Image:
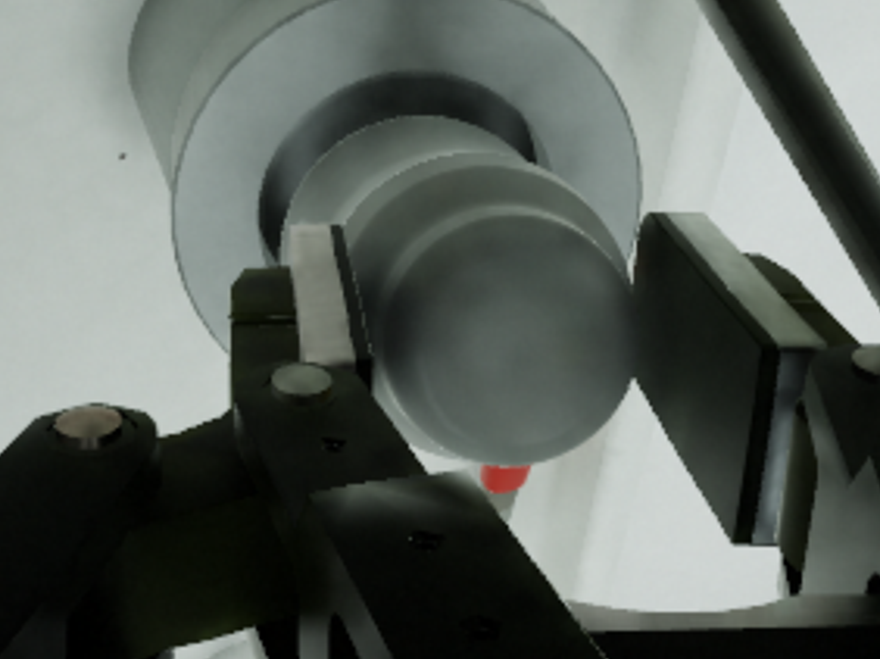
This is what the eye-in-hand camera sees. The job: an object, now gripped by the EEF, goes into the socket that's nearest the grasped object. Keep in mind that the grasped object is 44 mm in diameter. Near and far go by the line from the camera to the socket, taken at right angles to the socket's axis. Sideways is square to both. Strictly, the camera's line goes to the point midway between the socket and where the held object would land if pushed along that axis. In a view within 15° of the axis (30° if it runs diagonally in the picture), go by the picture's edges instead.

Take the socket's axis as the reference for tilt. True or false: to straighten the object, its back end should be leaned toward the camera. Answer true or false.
false

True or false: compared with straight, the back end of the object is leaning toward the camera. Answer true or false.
true

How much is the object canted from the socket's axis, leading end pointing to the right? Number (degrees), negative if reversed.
-5

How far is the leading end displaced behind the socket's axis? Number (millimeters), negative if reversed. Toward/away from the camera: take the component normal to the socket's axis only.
4

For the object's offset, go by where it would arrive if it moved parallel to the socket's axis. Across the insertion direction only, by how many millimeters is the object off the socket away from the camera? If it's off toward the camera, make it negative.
+4 mm

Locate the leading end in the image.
(418, 254)

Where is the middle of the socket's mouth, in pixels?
(406, 215)

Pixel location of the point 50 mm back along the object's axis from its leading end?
(481, 313)

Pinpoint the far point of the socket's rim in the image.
(457, 338)

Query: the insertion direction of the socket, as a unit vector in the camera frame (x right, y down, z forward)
[-0.03, -0.38, 0.92]

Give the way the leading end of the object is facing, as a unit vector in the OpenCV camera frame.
[-0.02, -0.14, 0.99]

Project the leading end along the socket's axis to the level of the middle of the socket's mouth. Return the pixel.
(411, 237)

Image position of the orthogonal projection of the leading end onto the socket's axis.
(413, 232)
